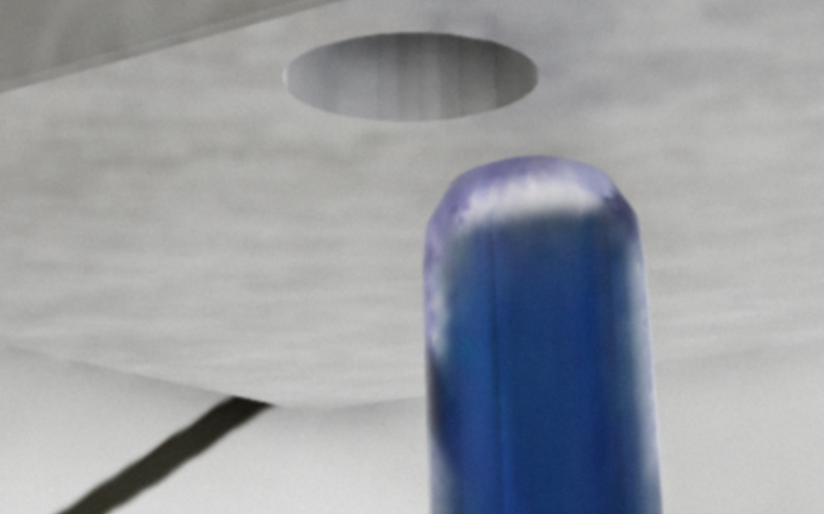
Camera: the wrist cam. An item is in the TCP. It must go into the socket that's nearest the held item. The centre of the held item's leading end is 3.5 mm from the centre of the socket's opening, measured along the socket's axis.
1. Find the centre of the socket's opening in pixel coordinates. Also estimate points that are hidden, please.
(411, 80)

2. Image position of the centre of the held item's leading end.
(529, 171)

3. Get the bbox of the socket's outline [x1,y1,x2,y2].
[283, 32, 537, 121]

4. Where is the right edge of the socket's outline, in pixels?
(539, 76)

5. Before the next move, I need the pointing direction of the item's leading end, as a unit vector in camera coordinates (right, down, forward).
[-0.04, -0.89, 0.46]

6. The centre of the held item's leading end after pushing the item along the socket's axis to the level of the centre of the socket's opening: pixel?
(527, 121)

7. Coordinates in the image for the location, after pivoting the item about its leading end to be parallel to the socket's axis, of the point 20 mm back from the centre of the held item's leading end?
(540, 477)

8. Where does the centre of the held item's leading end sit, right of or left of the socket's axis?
Right

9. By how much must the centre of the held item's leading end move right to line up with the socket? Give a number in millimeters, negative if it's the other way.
-7.5

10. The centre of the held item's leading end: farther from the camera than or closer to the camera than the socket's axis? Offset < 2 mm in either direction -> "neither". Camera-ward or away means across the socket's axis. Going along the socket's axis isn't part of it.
Farther

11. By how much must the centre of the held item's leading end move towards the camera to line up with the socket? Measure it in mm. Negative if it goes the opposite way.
8.7

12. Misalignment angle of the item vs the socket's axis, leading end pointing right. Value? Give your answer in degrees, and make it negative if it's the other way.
-1

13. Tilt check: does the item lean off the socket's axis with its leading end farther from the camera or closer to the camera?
Farther

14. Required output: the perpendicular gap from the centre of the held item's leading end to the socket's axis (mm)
11.5 mm
